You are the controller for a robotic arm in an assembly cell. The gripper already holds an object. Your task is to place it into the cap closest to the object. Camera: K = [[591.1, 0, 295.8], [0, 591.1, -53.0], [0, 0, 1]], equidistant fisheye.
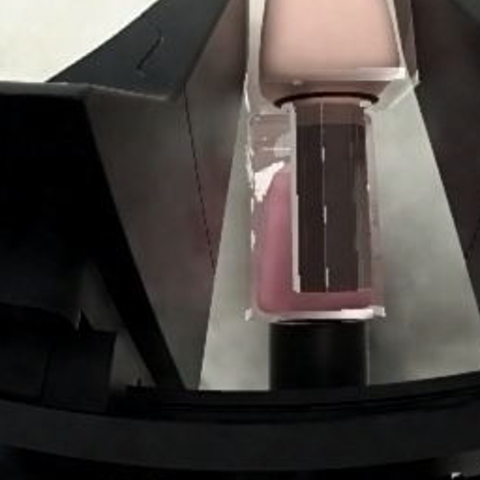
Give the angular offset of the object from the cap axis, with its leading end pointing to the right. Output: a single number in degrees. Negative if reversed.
0

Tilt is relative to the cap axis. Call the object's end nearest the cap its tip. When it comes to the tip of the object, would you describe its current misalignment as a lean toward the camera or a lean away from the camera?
Away

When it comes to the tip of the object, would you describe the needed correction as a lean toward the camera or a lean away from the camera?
Toward

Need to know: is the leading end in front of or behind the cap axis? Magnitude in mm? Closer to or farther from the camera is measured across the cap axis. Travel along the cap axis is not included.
Unclear from this view: somewhere between 24 mm in front and 4 mm behind. A closer look or another angle would help.
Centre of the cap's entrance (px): (317, 320)
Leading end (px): (332, 289)
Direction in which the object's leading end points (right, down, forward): [0.02, 0.90, -0.44]
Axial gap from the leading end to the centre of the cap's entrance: 6 mm
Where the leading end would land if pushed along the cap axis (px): (333, 322)
